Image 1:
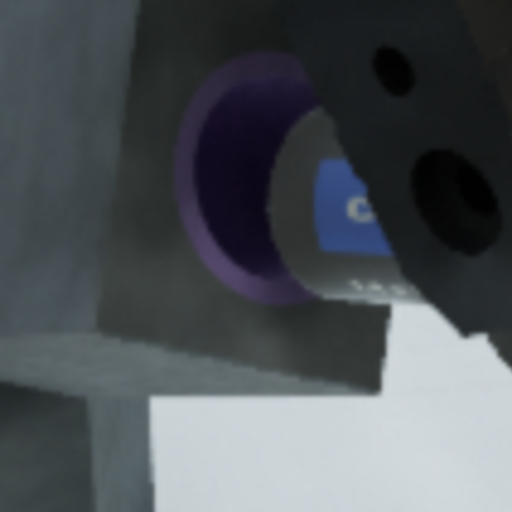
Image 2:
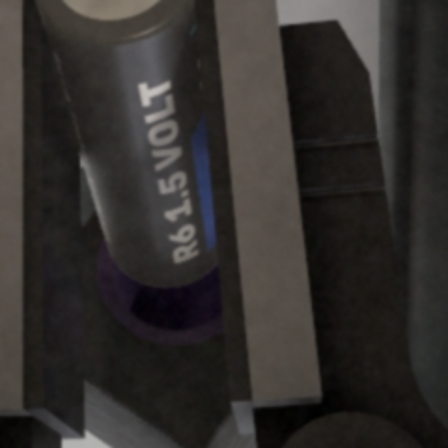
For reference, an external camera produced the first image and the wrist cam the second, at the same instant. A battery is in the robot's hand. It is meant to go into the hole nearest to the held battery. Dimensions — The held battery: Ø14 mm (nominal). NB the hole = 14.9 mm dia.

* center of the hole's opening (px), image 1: (278, 178)
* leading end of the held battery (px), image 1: (336, 200)
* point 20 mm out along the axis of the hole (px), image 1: (461, 156)
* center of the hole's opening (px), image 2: (176, 266)
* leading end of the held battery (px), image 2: (167, 233)
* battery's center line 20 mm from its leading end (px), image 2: (149, 143)
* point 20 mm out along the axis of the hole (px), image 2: (164, 202)
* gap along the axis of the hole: 4.7 mm
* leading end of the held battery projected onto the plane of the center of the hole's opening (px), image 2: (170, 247)
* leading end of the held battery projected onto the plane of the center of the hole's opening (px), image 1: (295, 205)
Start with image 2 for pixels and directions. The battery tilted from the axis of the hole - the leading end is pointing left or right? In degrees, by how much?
1° right
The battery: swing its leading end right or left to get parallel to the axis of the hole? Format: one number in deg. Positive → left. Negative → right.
1
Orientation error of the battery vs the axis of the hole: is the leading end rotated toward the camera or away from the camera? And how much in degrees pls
6° toward
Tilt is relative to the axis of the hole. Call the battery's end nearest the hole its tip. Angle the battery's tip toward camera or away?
away
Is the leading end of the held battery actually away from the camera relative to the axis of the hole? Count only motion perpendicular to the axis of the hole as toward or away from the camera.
yes
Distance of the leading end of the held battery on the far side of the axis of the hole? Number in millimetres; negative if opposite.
2.4
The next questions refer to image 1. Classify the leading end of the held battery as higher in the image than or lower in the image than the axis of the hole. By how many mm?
2.1 mm lower
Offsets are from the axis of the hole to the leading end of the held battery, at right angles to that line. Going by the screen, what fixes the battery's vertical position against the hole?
Bring it higher
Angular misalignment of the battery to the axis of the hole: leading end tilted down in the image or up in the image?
up
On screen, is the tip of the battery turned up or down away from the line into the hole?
up
